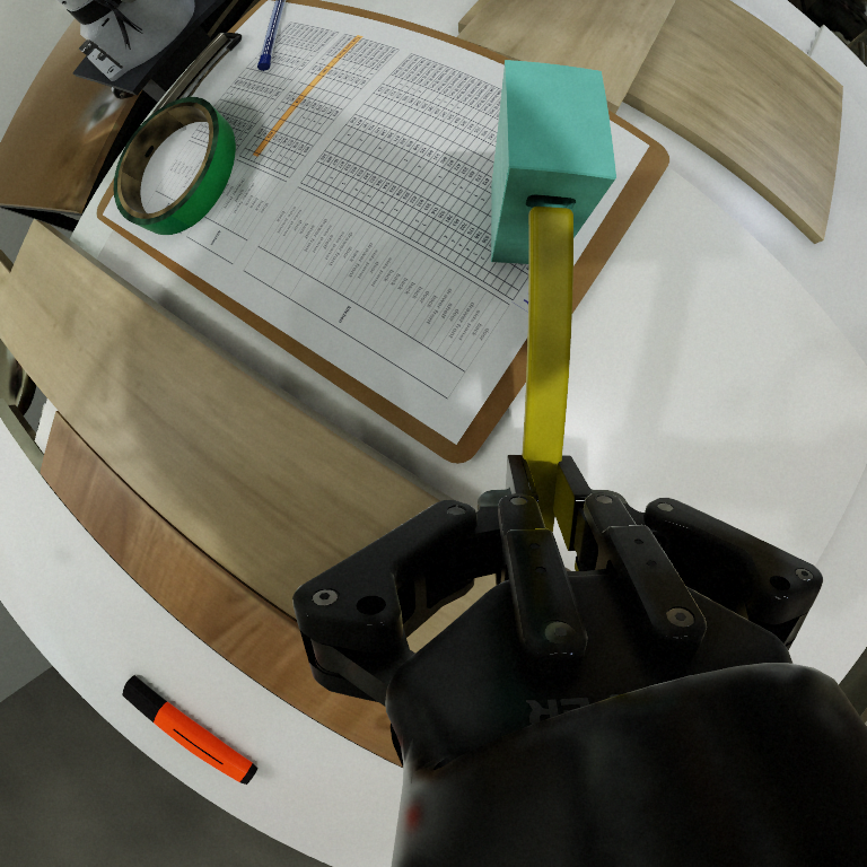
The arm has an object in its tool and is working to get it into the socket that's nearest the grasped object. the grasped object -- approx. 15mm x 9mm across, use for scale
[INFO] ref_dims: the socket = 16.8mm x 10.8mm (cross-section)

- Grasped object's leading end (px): (550, 208)
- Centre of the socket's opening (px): (550, 202)
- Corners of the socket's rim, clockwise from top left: (528, 194), (578, 198), (570, 211), (524, 206)
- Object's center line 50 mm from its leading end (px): (548, 348)
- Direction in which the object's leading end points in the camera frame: [-0.01, -0.94, -0.34]
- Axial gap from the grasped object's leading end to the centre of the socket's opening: 1.2 mm
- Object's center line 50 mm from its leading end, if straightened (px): (551, 348)
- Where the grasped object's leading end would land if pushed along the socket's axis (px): (550, 205)
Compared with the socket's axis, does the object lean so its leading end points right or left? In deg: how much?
Right, 1 deg
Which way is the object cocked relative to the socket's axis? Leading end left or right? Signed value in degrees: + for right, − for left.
1
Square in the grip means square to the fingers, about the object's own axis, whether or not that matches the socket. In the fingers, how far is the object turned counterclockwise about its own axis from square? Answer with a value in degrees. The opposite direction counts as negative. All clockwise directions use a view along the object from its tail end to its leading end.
0
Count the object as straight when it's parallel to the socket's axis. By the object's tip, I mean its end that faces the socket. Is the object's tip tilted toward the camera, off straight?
Yes.
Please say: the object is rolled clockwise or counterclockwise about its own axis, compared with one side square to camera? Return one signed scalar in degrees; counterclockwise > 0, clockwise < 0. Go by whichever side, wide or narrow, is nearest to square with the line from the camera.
-10
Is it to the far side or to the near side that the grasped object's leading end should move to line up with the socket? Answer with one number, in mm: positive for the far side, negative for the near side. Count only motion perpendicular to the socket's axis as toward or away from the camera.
-2.2
